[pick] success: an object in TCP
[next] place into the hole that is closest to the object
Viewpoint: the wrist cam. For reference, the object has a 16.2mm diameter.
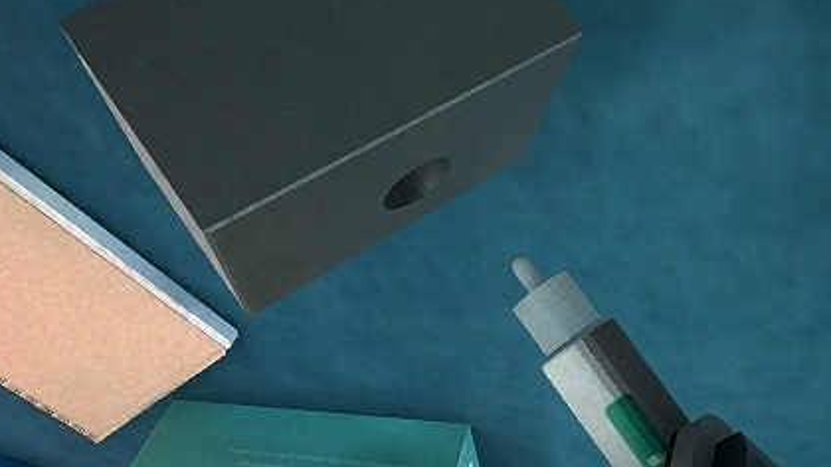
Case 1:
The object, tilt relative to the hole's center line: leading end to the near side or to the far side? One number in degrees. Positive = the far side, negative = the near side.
1

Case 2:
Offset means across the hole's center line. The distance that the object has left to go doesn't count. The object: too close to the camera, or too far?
Too close

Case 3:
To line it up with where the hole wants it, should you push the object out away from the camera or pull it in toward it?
Push out

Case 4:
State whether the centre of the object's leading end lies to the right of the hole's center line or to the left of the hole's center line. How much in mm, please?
Right, 7.2 mm

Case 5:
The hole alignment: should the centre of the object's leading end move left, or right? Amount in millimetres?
Left, 7.2 mm
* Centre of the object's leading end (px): [516, 258]
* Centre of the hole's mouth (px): [417, 184]
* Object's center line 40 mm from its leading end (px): [644, 434]
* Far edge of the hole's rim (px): [425, 193]
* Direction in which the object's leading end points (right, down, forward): [-0.58, -0.81, 0.07]
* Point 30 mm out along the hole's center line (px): [498, 297]
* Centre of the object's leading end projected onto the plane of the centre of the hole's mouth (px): [428, 136]
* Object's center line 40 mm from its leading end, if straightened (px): [643, 435]
